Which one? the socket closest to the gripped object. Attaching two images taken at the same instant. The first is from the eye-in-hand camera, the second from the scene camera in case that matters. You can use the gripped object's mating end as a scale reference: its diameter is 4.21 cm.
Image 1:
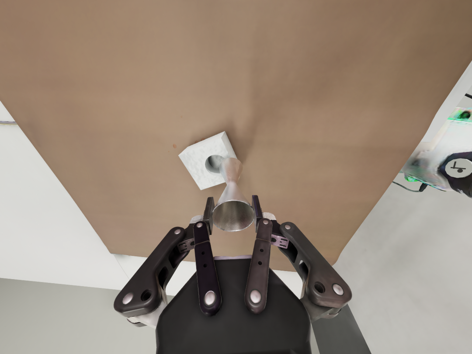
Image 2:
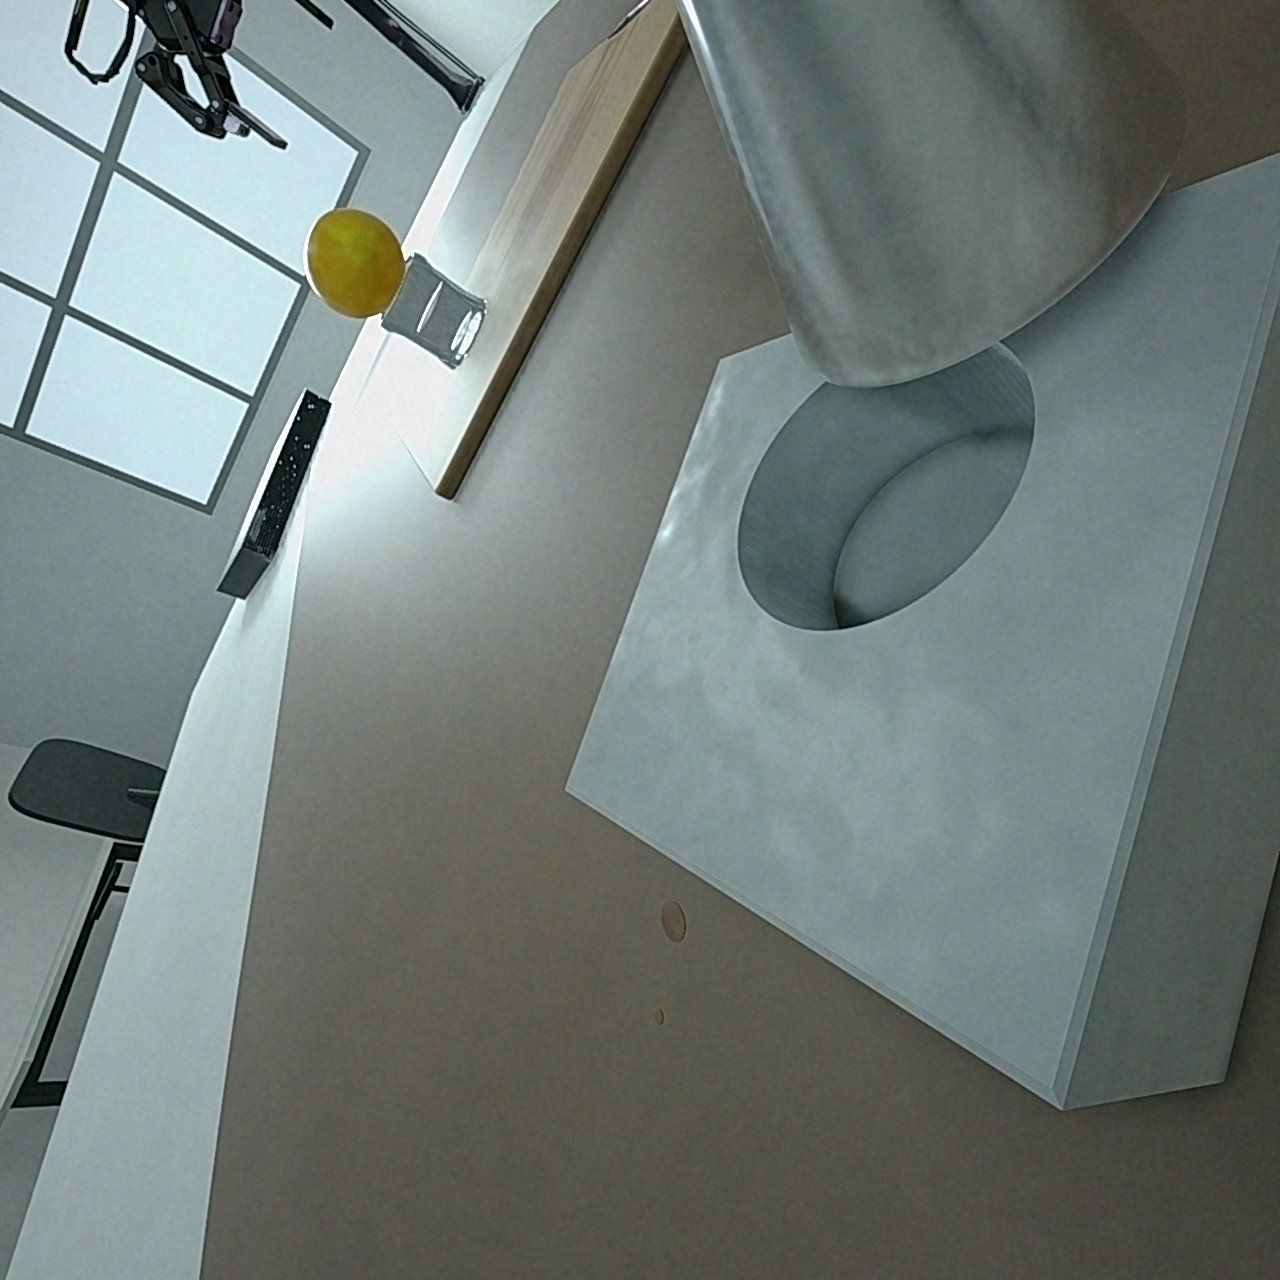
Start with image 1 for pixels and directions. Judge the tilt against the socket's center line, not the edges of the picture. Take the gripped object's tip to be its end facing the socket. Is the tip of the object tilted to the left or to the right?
The tip is tilted to the left.
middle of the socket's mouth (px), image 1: x=216, y=165
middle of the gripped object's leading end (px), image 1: x=231, y=168
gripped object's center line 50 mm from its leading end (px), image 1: x=231, y=183
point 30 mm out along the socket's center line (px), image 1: x=213, y=173
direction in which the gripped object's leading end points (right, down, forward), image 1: [-0.05, -0.51, 0.86]
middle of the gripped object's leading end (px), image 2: x=956, y=235
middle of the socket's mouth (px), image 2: x=858, y=479
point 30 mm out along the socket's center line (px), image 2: x=701, y=349
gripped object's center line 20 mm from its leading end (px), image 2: x=873, y=76
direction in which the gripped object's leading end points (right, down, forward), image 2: [0.69, 0.43, 0.58]
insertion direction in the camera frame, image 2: [0.76, 0.33, 0.56]
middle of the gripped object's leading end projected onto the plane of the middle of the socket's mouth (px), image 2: x=991, y=285
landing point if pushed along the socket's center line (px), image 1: x=231, y=166
